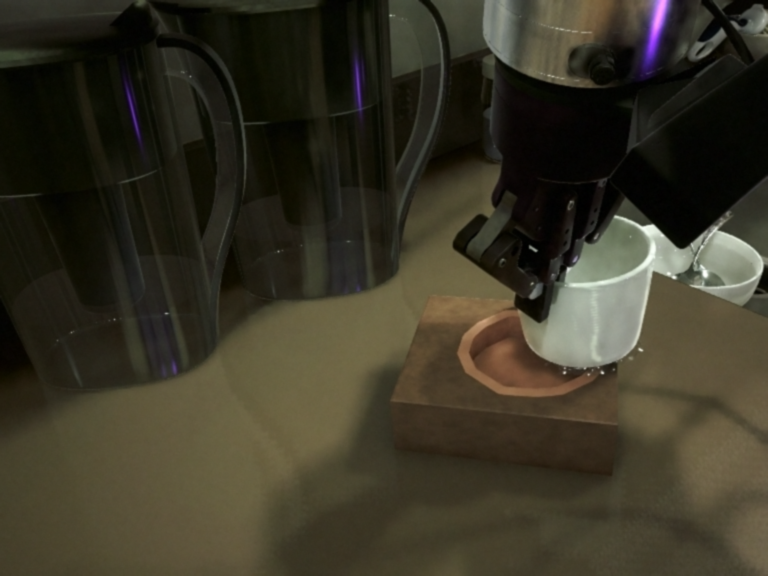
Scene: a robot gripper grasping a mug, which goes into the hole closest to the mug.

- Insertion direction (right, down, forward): [0.08, 0.85, 0.53]
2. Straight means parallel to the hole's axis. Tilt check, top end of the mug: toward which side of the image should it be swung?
Right
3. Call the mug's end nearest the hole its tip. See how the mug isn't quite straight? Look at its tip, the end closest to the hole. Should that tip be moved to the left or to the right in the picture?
Left
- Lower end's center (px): (579, 337)
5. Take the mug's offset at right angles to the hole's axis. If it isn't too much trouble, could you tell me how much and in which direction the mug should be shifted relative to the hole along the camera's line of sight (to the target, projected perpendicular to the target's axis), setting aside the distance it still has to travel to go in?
10.3 mm toward the camera
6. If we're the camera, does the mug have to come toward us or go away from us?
toward us
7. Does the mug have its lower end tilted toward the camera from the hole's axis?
No
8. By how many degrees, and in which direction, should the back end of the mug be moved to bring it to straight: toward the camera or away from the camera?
2°, away from the camera
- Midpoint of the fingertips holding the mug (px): (535, 305)
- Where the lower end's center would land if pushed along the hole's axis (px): (579, 344)
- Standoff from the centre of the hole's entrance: 6.0 mm
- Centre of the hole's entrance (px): (529, 350)
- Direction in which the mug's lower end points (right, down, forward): [0.15, 0.83, 0.53]
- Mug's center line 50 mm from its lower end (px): (578, 273)
